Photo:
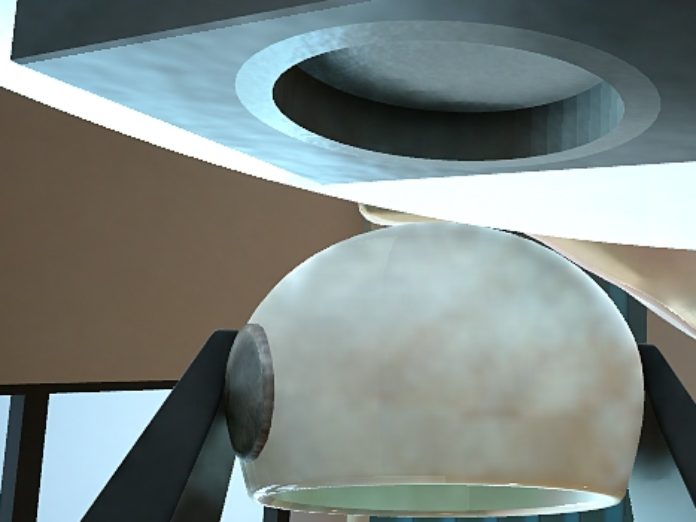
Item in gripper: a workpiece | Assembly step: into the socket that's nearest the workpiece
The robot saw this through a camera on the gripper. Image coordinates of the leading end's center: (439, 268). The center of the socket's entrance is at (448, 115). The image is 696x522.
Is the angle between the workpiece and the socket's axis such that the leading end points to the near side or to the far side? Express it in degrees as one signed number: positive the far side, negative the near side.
18

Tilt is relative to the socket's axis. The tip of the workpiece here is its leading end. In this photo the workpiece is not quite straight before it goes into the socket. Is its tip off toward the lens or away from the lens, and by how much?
Away from the lens, 18°

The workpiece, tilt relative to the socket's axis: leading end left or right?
left

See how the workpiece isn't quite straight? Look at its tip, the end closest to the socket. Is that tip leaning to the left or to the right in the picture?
Left

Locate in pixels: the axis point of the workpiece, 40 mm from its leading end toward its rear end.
(437, 501)

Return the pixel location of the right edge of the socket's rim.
(618, 124)

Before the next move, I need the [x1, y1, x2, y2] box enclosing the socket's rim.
[272, 40, 623, 161]

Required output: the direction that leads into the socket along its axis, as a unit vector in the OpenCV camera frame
[0.04, -0.99, 0.10]

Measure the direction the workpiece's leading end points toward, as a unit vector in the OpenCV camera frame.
[0.00, -0.92, 0.40]

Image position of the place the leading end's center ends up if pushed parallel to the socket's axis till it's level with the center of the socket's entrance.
(446, 115)
